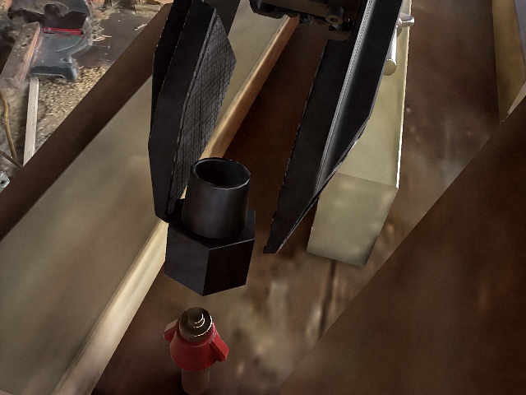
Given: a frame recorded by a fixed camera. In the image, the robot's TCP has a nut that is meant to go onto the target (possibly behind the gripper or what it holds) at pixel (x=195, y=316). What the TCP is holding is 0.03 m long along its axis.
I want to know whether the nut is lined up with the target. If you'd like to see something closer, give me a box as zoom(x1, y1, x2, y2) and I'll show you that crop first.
zoom(50, 130, 300, 380)
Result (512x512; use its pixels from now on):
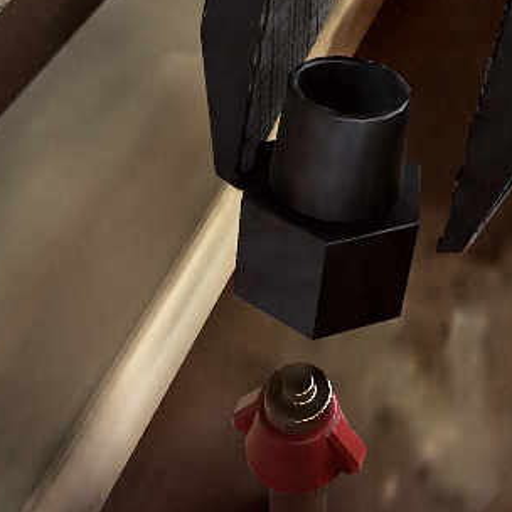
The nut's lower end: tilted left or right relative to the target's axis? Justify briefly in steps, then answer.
Lower end at [321, 276]
30 mm back along its center line: [350, 84]
If it were straight, that would be at [326, 117]
The difference has a component of 23.8 px right
At about 8.71 px/mm, that's 23.8 / 8.71 = 2.7 mm
Its upper end leans asin(2.7 / 30) = 5° that way, so its lower end points left
So: Left
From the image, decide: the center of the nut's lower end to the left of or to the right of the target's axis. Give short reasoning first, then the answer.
Lower end at [321, 276], target at [298, 380]
Gap along the axis ≈ 31.8 mm
Pushed straight on, it lands at [317, 395]
Its miss has a component of 19.3 px right
Scale that way ≈ 6.34 px/mm
Offset = 19.3 / 6.34 = 3.0 mm
So: Right
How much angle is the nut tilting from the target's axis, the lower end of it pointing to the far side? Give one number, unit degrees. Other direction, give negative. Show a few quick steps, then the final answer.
If it were straight, the nut would be seen about 36° from end-on
It's seen about 49° from end-on
Its upper end leans 49 - 36 = 13° to the far side, so its lower end points to the near side
So: -13
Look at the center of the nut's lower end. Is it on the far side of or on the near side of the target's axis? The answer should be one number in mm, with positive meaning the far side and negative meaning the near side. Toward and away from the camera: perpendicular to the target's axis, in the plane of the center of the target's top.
-2.6
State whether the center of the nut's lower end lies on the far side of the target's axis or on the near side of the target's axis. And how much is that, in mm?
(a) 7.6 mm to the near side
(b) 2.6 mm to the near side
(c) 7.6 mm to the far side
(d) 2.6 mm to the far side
b
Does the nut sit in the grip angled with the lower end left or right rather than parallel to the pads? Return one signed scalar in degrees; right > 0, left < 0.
0
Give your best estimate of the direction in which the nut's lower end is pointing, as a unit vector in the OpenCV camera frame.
[-0.18, 0.83, 0.53]
